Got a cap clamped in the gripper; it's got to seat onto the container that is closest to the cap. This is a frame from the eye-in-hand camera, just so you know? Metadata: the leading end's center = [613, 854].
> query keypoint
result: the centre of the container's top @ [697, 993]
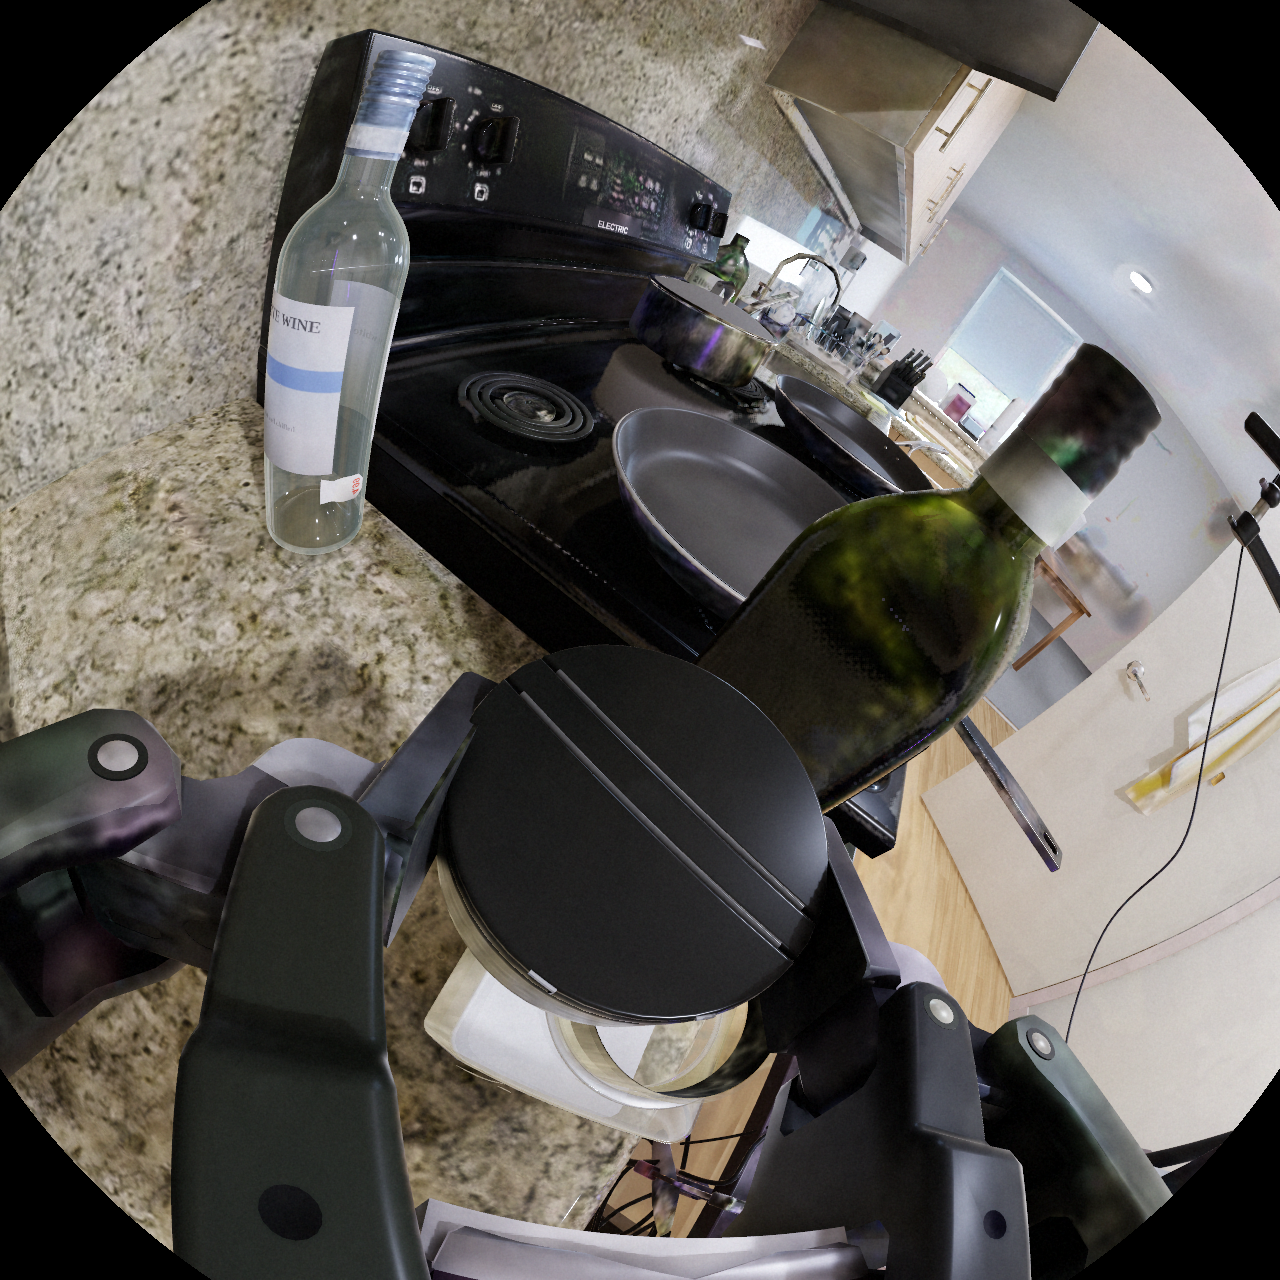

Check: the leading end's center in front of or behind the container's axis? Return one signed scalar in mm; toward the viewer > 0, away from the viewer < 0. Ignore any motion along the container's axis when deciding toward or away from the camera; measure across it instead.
+22.0
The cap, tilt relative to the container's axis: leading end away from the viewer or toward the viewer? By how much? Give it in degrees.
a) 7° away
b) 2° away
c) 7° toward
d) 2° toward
b
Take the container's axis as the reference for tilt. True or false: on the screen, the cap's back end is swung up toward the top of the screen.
True
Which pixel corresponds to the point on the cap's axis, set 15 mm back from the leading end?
[649, 820]
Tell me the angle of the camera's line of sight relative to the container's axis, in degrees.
31
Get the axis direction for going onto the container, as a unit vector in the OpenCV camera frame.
[-0.42, 0.60, 0.68]
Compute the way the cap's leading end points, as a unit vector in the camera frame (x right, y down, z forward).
[-0.37, 0.63, 0.68]
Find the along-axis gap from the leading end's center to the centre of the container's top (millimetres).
28.1
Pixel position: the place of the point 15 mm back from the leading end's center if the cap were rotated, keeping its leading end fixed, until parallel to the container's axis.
[654, 823]
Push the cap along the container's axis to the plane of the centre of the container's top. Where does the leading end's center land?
[561, 891]
